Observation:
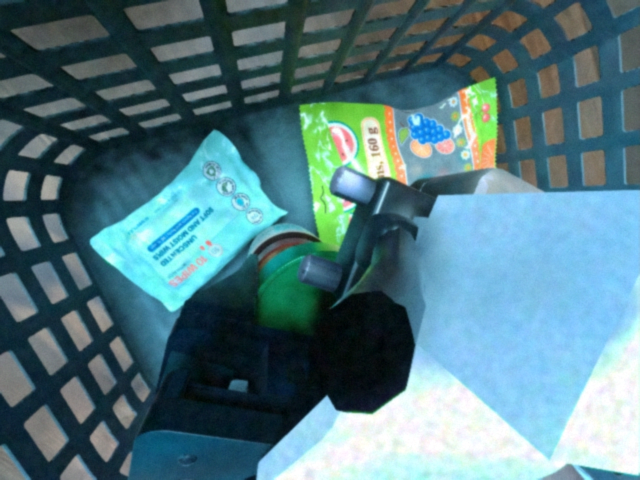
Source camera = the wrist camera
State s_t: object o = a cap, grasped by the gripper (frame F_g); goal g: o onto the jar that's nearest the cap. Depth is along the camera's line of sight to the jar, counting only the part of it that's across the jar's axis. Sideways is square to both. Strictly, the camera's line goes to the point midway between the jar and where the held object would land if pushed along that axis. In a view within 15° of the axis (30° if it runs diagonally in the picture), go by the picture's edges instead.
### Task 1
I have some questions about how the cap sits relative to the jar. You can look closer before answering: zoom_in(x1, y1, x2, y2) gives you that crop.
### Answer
zoom_in(230, 200, 430, 400)
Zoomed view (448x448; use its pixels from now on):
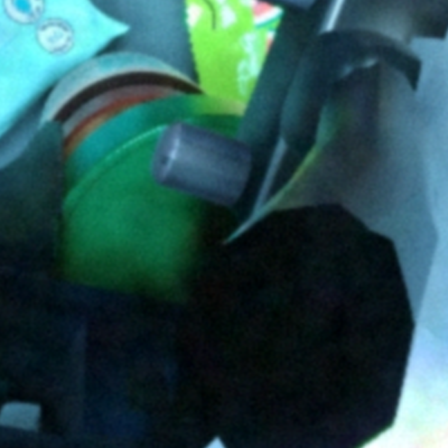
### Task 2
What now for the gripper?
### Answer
Move the cap 4.4 mm to the left. Then guide it straight on.
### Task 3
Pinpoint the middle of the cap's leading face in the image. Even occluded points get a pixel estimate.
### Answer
(189, 239)
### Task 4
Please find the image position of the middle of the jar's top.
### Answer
(150, 197)
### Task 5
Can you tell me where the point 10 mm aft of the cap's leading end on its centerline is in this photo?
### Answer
(198, 257)
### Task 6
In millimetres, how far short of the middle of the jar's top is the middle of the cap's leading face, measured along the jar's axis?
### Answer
35.2 mm
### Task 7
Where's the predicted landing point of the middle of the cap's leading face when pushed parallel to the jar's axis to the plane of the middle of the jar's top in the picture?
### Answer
(163, 188)
